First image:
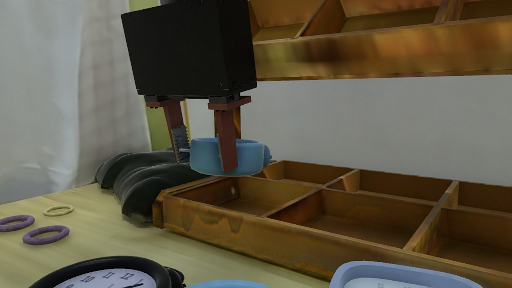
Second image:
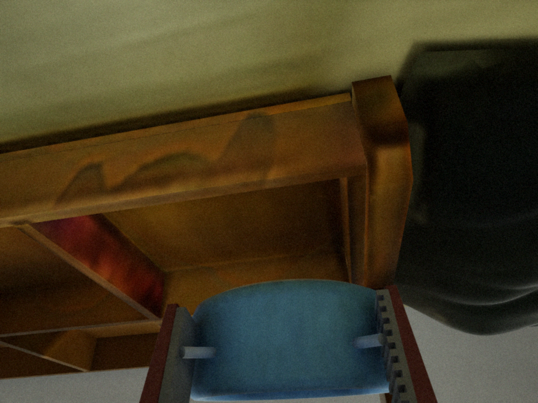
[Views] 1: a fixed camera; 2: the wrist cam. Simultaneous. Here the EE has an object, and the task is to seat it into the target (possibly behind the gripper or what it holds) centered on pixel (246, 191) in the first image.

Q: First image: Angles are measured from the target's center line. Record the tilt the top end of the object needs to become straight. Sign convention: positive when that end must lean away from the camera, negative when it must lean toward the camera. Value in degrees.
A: -4°
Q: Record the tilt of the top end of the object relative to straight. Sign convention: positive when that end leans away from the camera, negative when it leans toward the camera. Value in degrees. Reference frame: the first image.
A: 4°
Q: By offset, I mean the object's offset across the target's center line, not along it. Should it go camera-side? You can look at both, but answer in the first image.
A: Yes.
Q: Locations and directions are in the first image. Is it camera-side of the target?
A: No.
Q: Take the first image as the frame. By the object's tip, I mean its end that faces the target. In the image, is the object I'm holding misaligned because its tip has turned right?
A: No
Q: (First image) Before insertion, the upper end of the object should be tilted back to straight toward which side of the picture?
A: Left
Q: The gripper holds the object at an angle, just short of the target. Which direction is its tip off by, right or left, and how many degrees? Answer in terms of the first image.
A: Left, 4 degrees
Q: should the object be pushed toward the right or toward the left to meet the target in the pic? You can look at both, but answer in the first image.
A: toward the right
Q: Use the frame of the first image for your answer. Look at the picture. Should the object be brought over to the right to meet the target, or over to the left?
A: right
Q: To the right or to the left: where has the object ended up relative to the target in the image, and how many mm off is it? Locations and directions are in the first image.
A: To the left, 22.9 mm
